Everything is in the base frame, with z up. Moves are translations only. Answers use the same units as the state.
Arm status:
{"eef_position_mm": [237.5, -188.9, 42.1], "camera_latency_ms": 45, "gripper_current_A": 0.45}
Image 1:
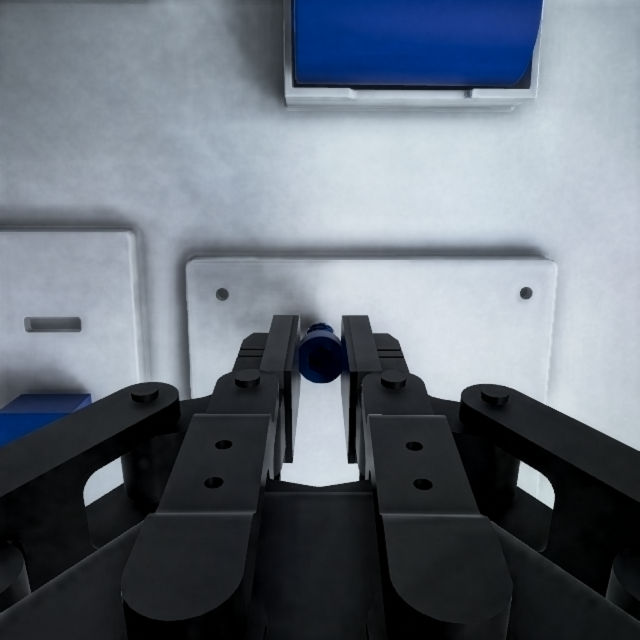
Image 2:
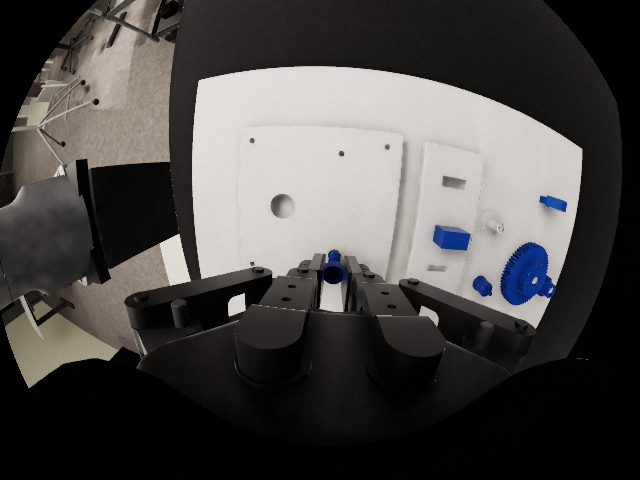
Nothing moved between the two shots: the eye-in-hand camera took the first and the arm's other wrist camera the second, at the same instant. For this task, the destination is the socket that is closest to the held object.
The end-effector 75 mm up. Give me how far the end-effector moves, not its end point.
[0.0, 0.0, 75.0]
